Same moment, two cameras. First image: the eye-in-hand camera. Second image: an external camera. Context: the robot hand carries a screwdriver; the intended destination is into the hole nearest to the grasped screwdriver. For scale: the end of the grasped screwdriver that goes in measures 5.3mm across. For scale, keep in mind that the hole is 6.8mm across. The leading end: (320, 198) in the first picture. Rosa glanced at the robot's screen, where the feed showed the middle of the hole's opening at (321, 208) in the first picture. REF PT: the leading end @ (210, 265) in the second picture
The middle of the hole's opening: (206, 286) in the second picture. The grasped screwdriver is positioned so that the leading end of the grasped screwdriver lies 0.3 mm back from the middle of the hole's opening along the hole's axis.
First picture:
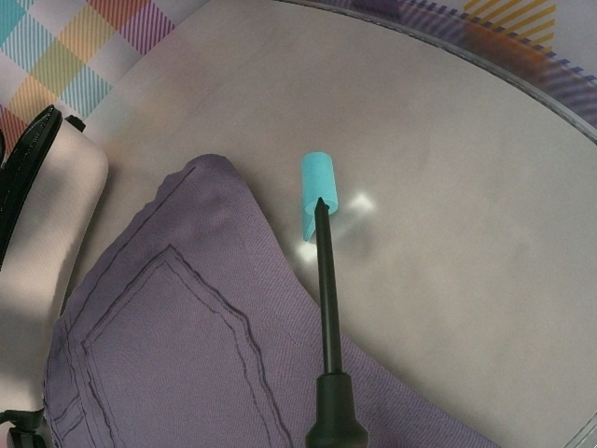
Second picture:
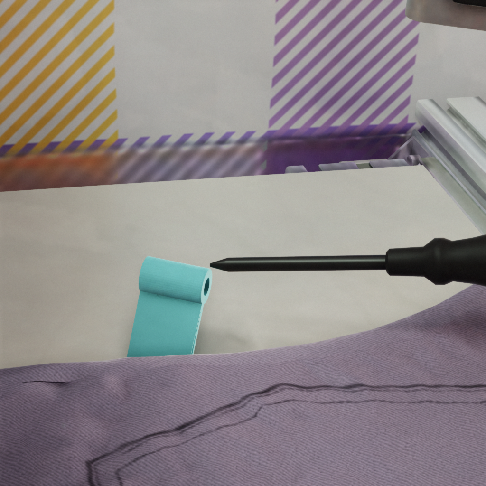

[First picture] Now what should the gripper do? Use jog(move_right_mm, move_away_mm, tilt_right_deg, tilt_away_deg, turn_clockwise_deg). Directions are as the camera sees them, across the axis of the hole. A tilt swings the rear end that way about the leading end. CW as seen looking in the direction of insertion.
jog(0.1, 8.5, 1, 12, 0)
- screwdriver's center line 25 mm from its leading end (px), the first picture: (324, 252)
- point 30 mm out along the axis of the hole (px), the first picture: (328, 278)
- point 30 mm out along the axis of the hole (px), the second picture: (284, 302)
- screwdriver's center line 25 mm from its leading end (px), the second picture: (275, 264)
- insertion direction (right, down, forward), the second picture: [-0.96, -0.19, 0.21]
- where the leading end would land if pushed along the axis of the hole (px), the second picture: (209, 264)
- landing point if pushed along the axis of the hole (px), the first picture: (320, 197)
